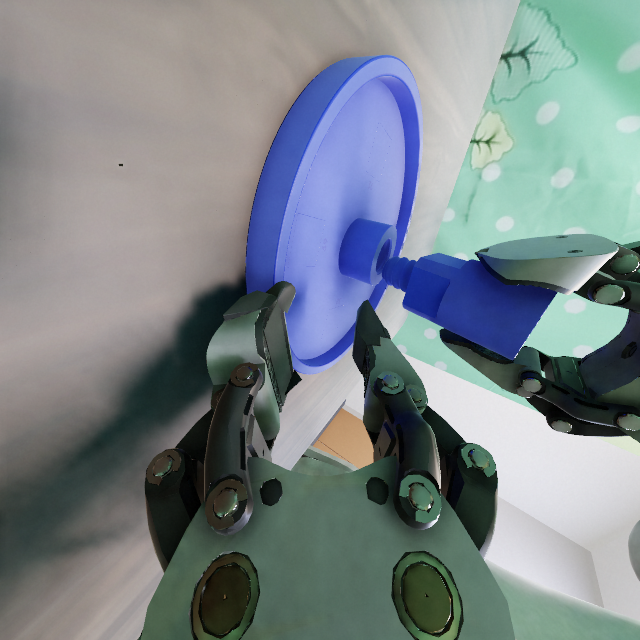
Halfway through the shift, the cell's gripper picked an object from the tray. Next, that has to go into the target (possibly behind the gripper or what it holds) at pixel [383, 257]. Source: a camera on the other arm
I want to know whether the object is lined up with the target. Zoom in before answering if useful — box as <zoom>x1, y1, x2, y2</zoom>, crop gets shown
<zoom>340, 210, 500, 370</zoom>
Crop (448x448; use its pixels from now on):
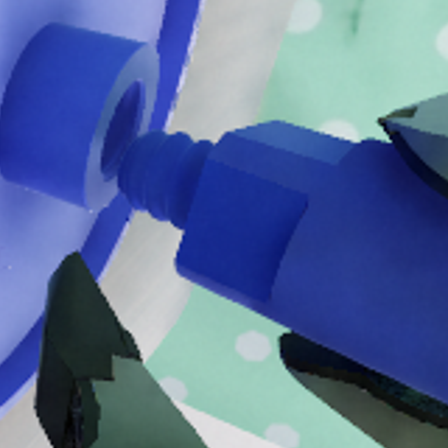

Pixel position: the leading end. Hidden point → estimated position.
[135, 163]

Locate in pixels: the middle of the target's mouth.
[123, 131]

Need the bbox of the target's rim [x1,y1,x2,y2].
[100, 80, 144, 180]

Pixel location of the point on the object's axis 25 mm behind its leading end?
[223, 196]

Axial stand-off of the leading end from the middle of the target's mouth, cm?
0.5 cm

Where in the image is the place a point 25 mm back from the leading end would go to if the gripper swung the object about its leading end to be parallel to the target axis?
[232, 192]

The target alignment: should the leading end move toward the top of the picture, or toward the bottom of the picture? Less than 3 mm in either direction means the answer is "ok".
up

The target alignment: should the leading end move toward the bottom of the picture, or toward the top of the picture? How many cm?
0.7 cm up

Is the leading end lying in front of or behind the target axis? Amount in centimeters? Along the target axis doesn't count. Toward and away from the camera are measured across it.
Hard to tell from this view: somewhere between 0.0 cm and 1.1 cm behind. A closer look or another angle would help.

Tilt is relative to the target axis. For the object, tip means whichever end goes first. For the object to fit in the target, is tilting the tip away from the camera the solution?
No

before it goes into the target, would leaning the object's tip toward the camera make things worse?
no
